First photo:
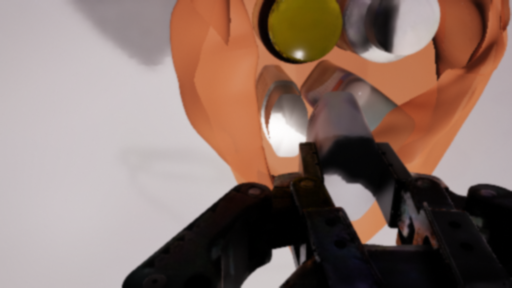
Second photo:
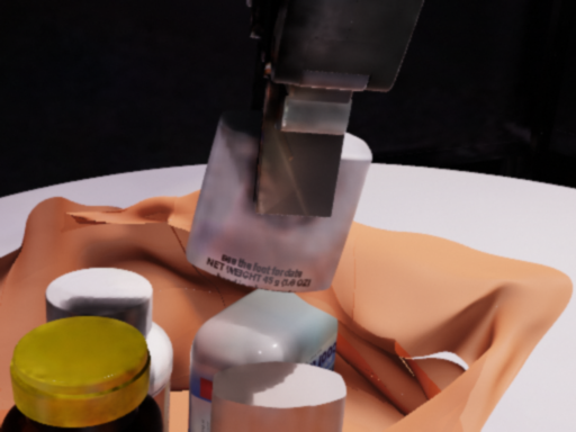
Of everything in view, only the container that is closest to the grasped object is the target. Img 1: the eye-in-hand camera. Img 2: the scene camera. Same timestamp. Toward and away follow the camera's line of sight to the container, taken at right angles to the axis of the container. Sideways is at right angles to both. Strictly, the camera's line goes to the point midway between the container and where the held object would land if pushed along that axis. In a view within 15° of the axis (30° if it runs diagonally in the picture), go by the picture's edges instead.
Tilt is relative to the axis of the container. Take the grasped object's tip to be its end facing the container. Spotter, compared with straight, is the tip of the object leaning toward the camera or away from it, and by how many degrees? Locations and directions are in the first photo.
Toward the camera, 5°

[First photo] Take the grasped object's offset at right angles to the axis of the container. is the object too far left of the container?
no

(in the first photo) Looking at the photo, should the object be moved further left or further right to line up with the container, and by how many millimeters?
Further left, 20 mm

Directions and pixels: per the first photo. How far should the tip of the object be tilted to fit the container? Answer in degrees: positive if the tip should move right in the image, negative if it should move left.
-10°

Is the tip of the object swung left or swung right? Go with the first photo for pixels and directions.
It's swung right.
